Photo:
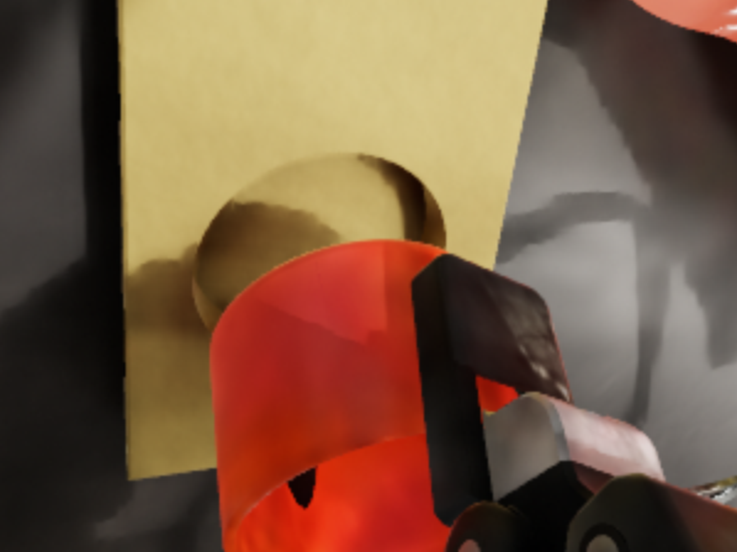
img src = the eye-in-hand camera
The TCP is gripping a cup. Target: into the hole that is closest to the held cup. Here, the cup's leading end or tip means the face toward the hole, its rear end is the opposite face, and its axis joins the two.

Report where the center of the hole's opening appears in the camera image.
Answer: [323, 266]
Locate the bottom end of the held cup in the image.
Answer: [346, 321]
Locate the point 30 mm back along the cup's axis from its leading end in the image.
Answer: [389, 487]
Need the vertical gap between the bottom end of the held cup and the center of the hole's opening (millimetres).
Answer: 16.2 mm
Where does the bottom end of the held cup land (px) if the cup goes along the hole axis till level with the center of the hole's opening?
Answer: [324, 266]
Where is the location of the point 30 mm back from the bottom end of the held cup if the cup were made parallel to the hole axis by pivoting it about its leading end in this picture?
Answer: [401, 457]
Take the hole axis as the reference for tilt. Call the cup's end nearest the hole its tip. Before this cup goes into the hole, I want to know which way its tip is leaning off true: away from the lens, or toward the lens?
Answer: Toward the lens
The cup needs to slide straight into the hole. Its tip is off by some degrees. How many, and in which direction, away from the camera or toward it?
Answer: 13.3 degrees, toward the camera.
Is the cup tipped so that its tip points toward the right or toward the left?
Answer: Its tip points toward the right.
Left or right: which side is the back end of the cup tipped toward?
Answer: Left
